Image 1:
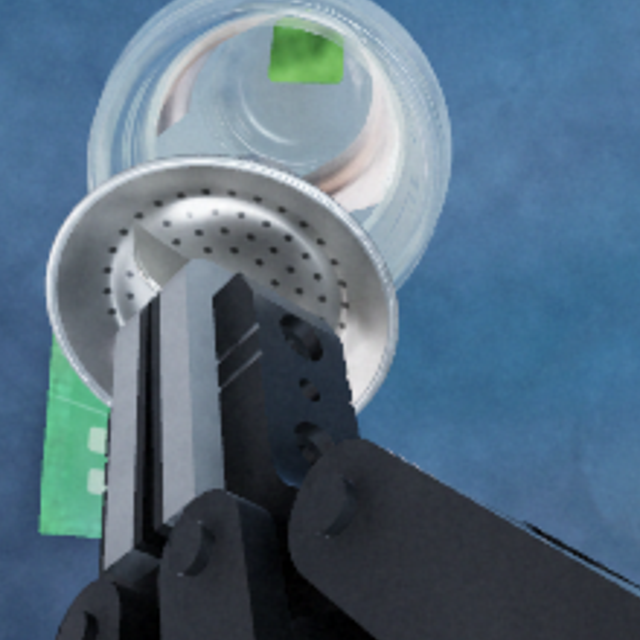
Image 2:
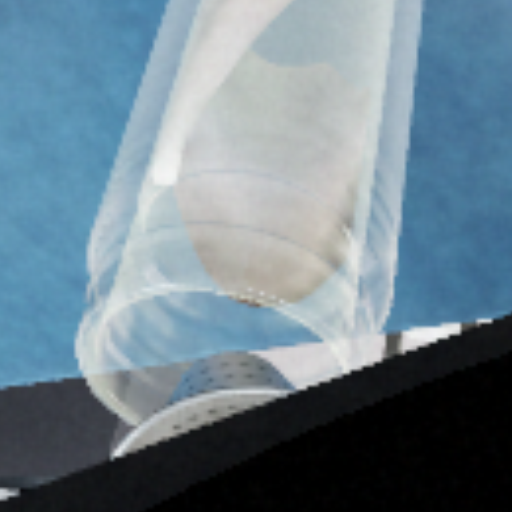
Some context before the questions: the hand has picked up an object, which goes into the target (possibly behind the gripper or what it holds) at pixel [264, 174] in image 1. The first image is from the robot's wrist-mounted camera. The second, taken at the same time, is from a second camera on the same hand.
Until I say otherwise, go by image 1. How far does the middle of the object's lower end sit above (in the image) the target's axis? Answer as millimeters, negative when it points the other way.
-5.2
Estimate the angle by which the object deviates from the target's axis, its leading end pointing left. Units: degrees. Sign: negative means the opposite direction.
-6
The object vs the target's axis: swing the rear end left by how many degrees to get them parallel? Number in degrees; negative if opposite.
-6
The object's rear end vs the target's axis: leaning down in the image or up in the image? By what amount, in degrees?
down, 19°
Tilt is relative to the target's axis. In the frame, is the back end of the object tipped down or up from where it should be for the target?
down
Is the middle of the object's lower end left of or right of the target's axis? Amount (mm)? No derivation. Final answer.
left, 1.5 mm
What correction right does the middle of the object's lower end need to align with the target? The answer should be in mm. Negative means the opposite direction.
1.5
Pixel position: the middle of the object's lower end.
[251, 214]
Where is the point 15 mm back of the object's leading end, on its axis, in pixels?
[234, 267]
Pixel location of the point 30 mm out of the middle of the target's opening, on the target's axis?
[252, 207]
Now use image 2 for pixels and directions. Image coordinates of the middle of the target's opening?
[218, 378]
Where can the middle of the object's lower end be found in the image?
[231, 394]
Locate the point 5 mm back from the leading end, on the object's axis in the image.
[233, 411]
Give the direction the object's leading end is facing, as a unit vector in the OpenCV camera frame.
[-0.12, -0.58, 0.81]
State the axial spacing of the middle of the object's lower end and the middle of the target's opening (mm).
6.1 mm
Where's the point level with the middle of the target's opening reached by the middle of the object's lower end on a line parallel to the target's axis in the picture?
[236, 368]
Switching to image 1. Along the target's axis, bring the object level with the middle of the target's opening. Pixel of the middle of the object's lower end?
[254, 207]
